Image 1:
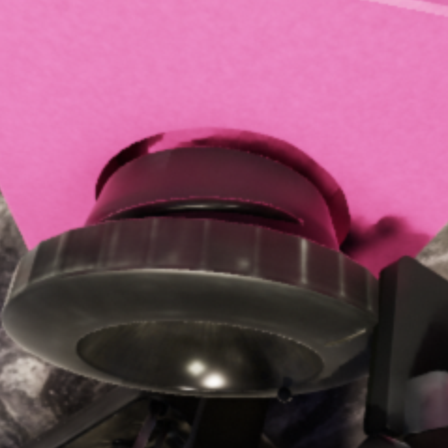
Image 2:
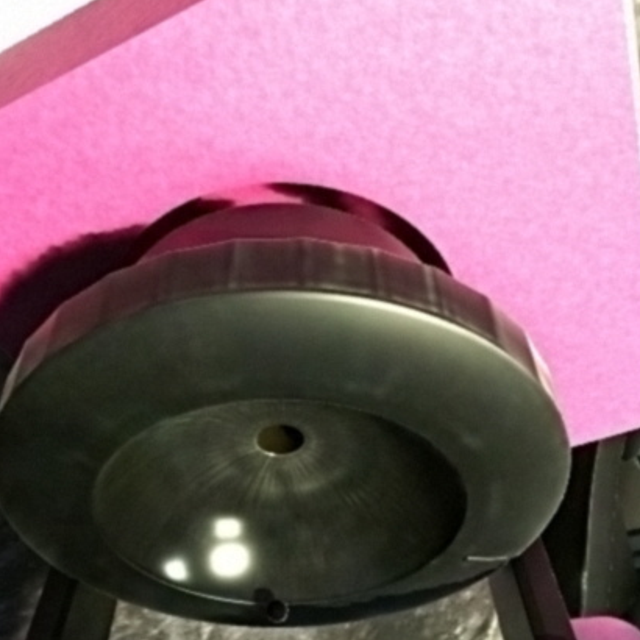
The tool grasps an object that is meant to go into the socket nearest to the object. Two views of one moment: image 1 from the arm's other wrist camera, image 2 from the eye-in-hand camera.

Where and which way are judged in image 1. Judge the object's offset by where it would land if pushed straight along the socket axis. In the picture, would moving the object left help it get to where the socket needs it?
No
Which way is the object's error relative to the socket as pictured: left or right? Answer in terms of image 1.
Left
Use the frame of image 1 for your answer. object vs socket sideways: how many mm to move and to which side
2.5 mm, right
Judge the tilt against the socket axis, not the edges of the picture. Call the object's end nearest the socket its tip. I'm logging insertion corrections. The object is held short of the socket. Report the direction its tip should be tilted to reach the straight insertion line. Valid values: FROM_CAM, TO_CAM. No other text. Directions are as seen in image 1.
FROM_CAM
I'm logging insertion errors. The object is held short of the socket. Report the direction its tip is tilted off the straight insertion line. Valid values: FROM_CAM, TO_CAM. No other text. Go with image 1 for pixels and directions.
TO_CAM
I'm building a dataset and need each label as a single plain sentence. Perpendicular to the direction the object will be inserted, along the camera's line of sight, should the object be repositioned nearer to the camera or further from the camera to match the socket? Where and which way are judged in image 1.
It should be repositioned further from the camera.
